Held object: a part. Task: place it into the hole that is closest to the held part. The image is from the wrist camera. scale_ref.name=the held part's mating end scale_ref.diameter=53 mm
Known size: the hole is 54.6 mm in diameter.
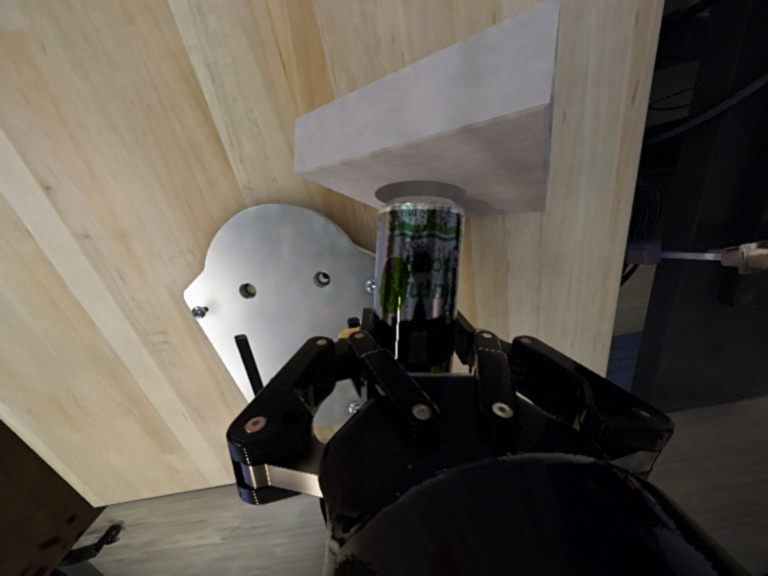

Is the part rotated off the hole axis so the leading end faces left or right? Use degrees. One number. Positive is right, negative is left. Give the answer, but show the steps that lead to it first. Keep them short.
Leading end at [420, 205]
50 mm back along its center line: [416, 285]
If it were straight, that would be at [415, 285]
The difference has a component of 0.5 px right
At about 1.57 px/mm, that's 0.5 / 1.57 = 0.3 mm
Its back end leans asin(0.3 / 50) = 0° that way
So: 0
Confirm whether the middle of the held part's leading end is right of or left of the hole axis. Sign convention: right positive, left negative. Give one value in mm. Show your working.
Leading end at [420, 205], hole at [419, 197]
Gap along the axis ≈ 3.7 mm
Pushed straight in, it lands at [421, 199]
Its miss has a component of 1.6 px right
Scale that way ≈ 1.65 px/mm
Offset = 1.6 / 1.65 = 1.0 mm
So: 1.0
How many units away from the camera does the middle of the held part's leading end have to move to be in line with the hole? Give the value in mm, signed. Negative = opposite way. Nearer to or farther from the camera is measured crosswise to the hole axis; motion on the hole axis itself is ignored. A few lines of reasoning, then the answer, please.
Leading end at [420, 205], hole at [419, 197]
Gap along the axis ≈ 3.7 mm
Pushed straight in, it lands at [421, 199]
Its miss has a component of 2.2 px away from the camera
Scale that way ≈ 0.49 px/mm
Offset = 2.2 / 0.49 = 4.5 mm
So: -4.5
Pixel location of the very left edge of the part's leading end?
[384, 205]
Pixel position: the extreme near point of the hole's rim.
[420, 180]
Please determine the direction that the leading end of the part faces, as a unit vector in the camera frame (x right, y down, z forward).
[0.05, -0.99, -0.10]
